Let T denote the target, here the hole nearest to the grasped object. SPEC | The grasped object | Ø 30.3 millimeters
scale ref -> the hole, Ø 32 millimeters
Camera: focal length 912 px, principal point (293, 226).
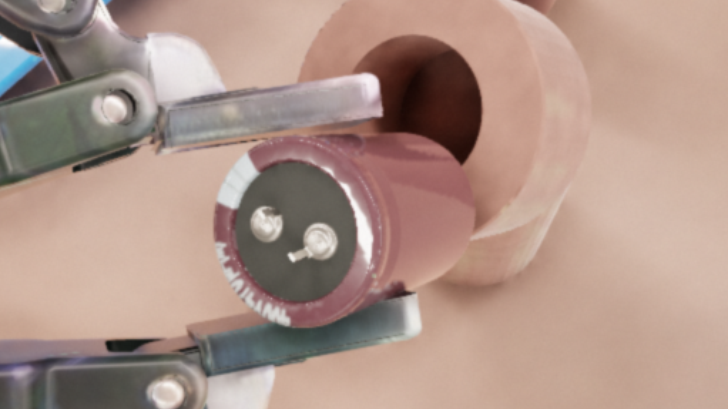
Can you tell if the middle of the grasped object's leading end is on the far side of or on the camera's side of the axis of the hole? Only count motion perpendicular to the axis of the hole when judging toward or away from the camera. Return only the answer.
camera's side

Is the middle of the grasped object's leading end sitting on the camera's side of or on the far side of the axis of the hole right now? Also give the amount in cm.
camera's side, 0.24 cm

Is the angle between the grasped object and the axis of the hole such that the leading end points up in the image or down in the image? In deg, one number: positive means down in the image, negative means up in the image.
-1

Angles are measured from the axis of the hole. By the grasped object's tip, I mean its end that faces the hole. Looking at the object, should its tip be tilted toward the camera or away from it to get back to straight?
toward

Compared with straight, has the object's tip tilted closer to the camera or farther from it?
Farther from the camera.

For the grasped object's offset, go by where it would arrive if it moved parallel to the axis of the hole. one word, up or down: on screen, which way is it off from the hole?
down

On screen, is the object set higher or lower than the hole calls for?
lower

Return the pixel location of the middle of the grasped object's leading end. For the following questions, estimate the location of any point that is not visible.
(403, 209)

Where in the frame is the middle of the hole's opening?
(408, 113)

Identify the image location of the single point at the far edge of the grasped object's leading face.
(335, 209)

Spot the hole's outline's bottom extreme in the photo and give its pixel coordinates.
(410, 190)

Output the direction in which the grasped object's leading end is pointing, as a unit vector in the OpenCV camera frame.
[0.49, -0.10, 0.87]

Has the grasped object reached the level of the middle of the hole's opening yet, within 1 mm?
no

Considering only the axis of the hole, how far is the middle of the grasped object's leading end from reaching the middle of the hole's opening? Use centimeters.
0.85 cm

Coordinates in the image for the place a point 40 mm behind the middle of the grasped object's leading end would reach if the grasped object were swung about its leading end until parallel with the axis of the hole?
(296, 224)

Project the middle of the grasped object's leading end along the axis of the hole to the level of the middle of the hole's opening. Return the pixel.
(421, 207)

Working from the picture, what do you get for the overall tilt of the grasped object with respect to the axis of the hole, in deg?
3 deg
